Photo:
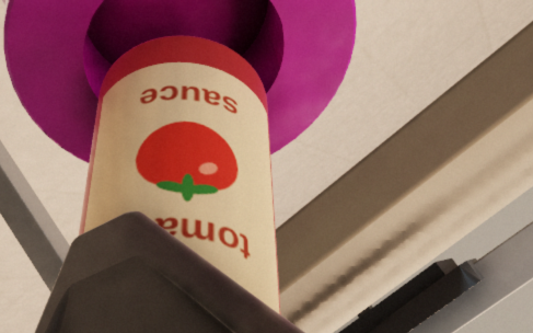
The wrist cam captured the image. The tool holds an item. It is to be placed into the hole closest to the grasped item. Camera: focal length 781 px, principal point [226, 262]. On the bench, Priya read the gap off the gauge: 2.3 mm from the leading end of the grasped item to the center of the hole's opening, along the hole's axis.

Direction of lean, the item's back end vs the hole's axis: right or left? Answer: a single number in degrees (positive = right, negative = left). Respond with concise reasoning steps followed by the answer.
Leading end at [183, 102]
30 mm back along its center line: [178, 221]
If it were straight, that would be at [203, 220]
The difference has a component of 24.7 px left
At about 6.15 px/mm, that's 24.7 / 6.15 = 4.0 mm
Its back end leans asin(4.0 / 30) = 8° that way, so its leading end points right
=> -8
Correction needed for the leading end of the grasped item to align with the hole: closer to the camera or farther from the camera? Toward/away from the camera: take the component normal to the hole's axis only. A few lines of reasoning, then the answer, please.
Leading end at [183, 102], hole at [185, 57]
Gap along the axis ≈ 2.3 mm
Pushed straight in, it lands at [182, 94]
Its miss has a component of 36.1 px farther from the camera
Scale that way ≈ 4.42 px/mm
Offset = 36.1 / 4.42 = 8.2 mm
=> closer
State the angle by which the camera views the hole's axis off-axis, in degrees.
36 deg
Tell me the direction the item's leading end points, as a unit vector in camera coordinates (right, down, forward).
[-0.01, -0.77, 0.63]
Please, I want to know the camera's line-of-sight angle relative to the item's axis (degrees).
39 deg
